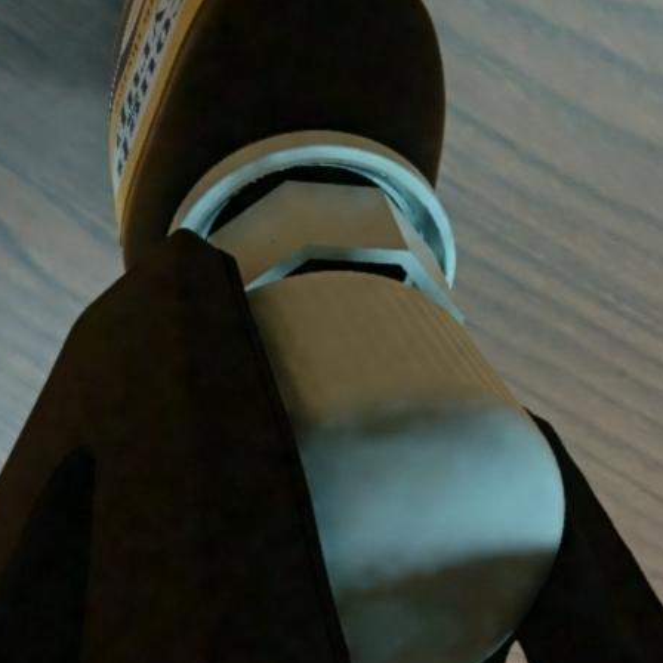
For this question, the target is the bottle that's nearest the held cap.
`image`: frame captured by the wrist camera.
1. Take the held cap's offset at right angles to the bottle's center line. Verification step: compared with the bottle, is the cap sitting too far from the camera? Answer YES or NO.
NO
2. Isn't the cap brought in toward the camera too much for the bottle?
Yes
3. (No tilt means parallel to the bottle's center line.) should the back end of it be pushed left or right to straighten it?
left
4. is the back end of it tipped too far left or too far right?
right
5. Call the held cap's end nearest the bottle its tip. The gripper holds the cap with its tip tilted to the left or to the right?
The tip is tilted to the left.
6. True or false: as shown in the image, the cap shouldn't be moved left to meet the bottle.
True
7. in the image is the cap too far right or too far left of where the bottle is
too far left
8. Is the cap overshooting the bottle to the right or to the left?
left
